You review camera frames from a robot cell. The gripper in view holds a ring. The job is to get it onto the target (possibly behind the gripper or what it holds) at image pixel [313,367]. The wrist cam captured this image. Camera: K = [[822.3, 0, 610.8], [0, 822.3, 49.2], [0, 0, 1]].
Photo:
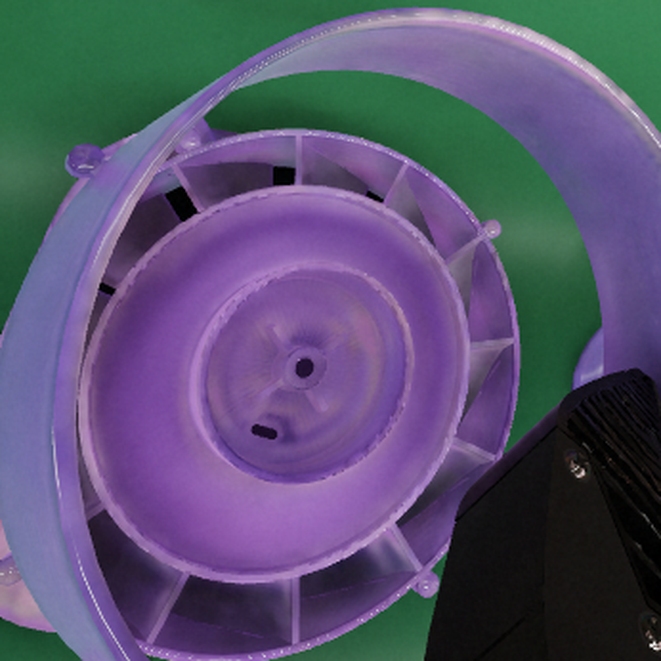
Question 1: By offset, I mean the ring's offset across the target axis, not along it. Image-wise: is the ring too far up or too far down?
Too far up
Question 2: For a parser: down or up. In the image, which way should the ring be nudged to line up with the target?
down
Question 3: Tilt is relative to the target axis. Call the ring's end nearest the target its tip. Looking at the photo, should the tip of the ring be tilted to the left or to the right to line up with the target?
To the right.
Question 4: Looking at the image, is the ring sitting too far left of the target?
No
